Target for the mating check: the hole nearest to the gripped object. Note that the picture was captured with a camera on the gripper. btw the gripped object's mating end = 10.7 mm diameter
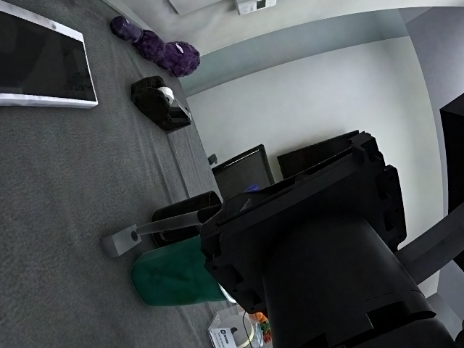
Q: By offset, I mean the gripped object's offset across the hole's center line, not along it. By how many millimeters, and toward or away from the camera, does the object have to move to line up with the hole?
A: 4.2 mm away from the camera.
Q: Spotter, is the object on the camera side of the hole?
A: Yes
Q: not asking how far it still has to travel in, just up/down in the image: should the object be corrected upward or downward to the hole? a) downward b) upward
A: a
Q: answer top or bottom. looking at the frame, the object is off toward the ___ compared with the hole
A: top
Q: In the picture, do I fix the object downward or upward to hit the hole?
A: Fix it downward in the picture.
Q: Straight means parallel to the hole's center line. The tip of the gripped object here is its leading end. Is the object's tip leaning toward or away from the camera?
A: It's leaning away from the camera.
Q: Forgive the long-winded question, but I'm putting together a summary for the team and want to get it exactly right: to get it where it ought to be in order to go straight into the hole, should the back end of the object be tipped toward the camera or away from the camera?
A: Away
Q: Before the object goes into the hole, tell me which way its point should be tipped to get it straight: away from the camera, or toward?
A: Toward
